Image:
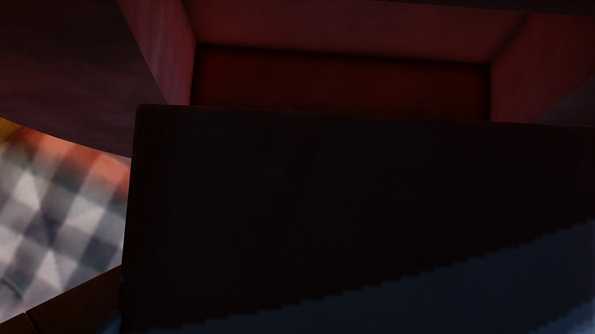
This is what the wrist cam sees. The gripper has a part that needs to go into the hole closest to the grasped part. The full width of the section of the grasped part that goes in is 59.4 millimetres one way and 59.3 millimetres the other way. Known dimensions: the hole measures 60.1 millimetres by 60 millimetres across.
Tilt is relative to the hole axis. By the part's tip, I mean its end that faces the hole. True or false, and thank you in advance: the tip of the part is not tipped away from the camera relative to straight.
True
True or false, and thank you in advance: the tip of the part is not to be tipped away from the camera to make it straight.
False
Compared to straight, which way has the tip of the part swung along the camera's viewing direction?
Toward the camera
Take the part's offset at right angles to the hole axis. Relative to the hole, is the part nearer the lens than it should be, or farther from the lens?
Farther
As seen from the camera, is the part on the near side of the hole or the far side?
far
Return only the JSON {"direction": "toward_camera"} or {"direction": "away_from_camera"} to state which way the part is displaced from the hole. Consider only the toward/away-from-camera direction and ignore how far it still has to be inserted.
{"direction": "away_from_camera"}
